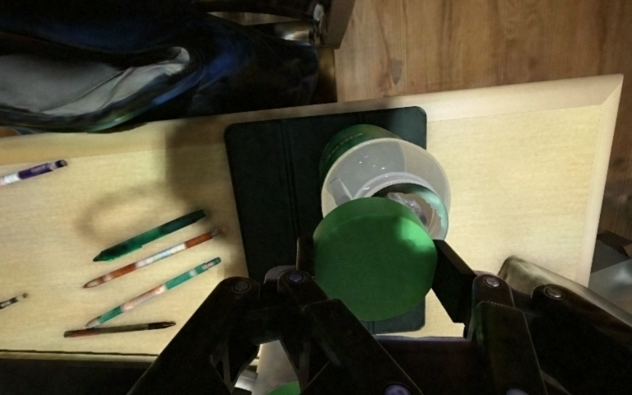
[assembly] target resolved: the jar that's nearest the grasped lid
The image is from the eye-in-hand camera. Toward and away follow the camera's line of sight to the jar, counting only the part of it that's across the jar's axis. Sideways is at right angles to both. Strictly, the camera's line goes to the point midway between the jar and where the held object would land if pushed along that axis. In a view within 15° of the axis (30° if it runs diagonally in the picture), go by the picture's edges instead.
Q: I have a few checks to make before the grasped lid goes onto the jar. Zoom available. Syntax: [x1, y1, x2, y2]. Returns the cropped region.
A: [220, 80, 520, 380]
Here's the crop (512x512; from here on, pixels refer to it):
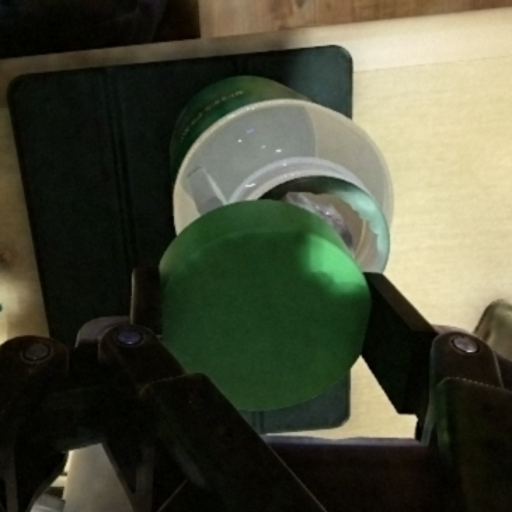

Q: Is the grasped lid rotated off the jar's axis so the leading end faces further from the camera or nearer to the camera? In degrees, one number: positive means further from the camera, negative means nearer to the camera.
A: -4

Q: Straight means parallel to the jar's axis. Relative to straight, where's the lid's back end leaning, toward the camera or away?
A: It's leaning away from the camera.
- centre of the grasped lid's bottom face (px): (254, 291)
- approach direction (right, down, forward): [-0.01, -0.30, 0.95]
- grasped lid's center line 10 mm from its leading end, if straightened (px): (259, 307)
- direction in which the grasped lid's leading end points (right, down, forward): [-0.01, -0.38, 0.93]
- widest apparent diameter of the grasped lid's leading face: 201 px
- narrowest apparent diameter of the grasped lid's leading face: 171 px
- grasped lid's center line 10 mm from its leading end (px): (259, 309)
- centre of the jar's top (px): (311, 252)

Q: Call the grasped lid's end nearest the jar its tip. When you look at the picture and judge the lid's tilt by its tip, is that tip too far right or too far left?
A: The tip is too far right.
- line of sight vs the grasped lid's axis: 32 deg
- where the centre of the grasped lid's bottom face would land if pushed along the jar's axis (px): (251, 284)
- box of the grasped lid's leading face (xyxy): [154, 199, 354, 372]
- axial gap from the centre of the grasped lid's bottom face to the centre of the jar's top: 5 mm
